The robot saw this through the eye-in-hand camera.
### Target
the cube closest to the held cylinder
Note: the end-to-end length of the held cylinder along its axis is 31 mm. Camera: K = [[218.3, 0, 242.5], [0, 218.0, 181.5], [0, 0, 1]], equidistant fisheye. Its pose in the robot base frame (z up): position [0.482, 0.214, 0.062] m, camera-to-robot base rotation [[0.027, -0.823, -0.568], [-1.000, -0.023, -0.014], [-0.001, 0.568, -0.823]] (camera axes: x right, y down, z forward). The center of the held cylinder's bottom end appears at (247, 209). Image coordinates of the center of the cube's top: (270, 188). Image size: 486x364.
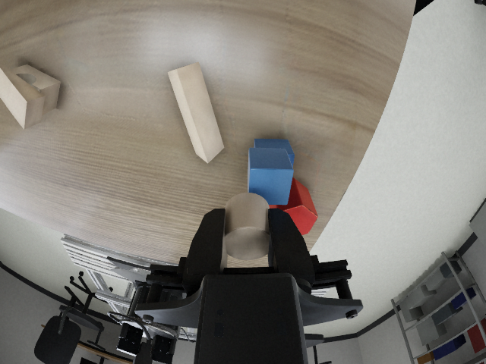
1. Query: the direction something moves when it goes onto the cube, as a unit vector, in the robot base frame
[0.00, 0.00, -1.00]
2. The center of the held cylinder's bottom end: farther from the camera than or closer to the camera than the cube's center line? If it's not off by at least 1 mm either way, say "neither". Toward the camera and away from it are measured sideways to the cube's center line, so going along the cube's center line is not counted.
farther
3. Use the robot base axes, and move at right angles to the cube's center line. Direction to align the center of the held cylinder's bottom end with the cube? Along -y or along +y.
-y
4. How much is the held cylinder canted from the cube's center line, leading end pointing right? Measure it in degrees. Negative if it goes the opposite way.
0
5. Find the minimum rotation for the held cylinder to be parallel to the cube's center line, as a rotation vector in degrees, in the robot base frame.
[0, -1, 0]
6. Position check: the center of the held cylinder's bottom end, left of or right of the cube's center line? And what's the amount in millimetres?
left, 16.0 mm
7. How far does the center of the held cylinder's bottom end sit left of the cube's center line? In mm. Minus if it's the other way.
16.0
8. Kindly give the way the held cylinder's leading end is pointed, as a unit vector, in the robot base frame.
[-0.02, 0.00, -1.00]
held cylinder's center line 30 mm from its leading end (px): (247, 244)
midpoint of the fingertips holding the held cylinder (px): (247, 222)
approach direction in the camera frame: [0.00, -0.57, 0.82]
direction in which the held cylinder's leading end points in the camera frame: [0.00, -0.55, 0.84]
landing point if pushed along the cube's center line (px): (247, 205)
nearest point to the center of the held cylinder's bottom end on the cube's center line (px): (270, 192)
